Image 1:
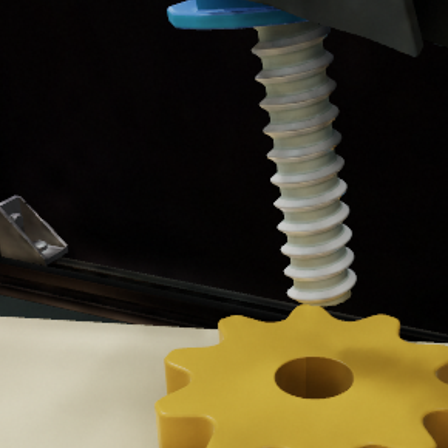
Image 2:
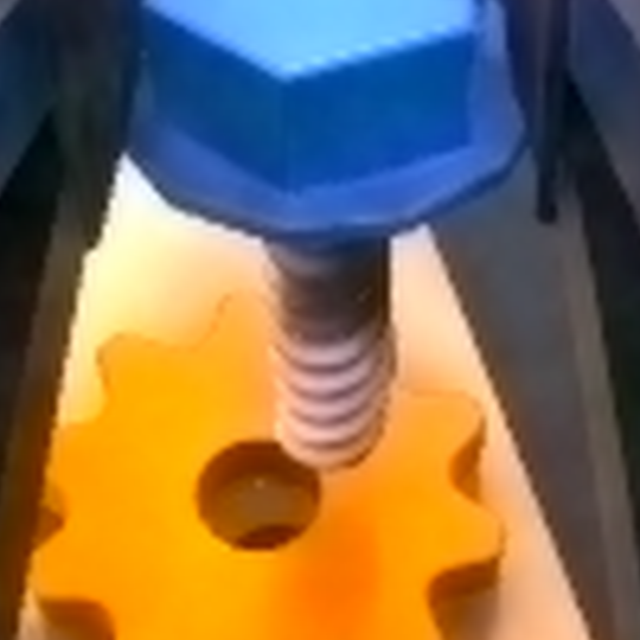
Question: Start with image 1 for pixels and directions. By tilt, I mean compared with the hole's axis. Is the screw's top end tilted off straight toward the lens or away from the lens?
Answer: Away from the lens, 3 degrees.

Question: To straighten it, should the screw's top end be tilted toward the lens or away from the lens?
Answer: Toward the lens, 3 degrees.

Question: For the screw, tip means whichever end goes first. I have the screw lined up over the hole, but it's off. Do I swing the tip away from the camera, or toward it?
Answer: Away from the camera.

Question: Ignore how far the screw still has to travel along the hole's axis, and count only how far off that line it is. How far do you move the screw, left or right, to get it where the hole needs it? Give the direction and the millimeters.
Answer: 0.6 mm left

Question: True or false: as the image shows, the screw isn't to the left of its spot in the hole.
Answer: True

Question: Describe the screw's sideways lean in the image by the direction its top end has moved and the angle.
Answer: Left, 8°

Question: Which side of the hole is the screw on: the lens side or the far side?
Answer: the far side
